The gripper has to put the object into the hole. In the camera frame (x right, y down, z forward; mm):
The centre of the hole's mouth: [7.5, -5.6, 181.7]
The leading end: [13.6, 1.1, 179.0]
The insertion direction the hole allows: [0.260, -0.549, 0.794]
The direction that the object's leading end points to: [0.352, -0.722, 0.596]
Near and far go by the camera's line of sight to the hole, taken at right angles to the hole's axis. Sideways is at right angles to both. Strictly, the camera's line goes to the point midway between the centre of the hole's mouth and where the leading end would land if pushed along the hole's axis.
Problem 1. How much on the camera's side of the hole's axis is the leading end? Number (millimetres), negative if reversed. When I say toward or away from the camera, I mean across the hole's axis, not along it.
-2
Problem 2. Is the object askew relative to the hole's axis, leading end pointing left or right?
right
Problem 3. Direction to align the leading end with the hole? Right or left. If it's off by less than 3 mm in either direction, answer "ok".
left
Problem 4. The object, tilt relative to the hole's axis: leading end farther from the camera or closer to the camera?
closer
